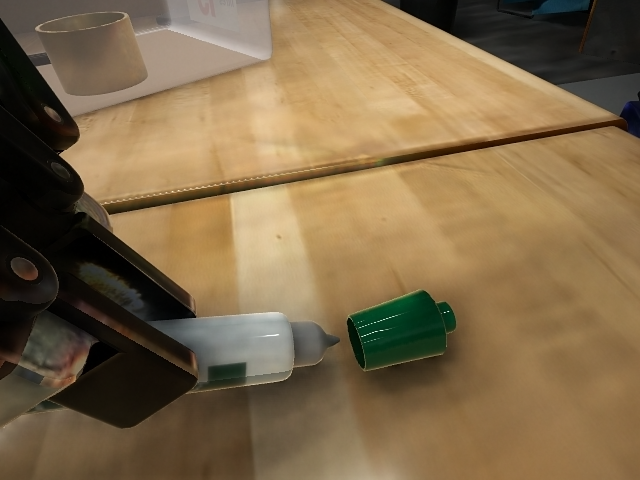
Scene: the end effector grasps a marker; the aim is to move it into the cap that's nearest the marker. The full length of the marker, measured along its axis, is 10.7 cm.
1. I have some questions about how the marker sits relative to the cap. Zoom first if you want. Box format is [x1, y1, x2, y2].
[150, 230, 380, 460]
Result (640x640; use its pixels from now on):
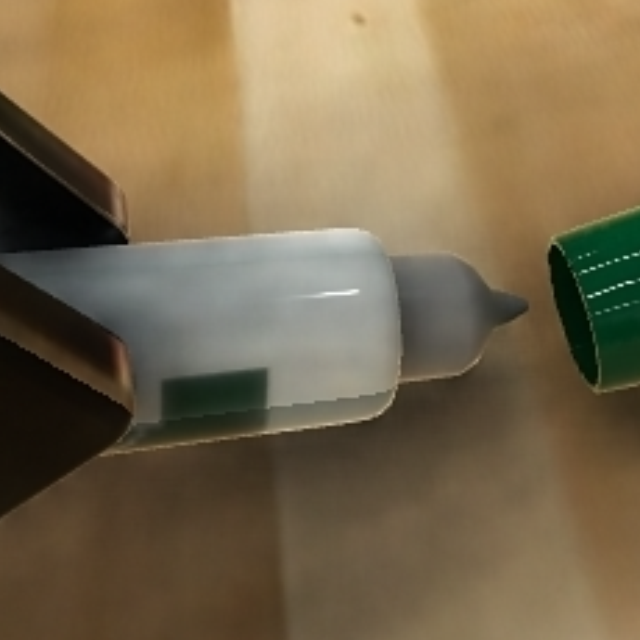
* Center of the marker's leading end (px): (526, 305)
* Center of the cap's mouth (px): (572, 314)
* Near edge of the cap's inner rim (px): (586, 310)
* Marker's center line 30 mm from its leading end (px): (219, 336)
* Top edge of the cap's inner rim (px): (552, 244)
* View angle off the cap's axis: 79°
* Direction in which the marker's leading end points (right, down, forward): [0.94, -0.02, 0.33]
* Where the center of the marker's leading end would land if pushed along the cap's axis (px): (558, 296)

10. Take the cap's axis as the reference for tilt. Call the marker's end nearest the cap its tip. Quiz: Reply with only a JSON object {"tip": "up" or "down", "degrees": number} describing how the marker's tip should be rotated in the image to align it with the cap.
{"tip": "up", "degrees": 9}

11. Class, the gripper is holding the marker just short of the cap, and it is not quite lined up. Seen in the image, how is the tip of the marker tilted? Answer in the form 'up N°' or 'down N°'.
down 9°

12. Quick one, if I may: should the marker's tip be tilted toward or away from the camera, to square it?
Toward

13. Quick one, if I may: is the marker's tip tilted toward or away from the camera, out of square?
Away

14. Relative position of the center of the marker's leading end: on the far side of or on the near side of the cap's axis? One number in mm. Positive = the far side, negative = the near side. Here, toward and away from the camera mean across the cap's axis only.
4.4

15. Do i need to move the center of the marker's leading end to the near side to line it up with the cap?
Yes
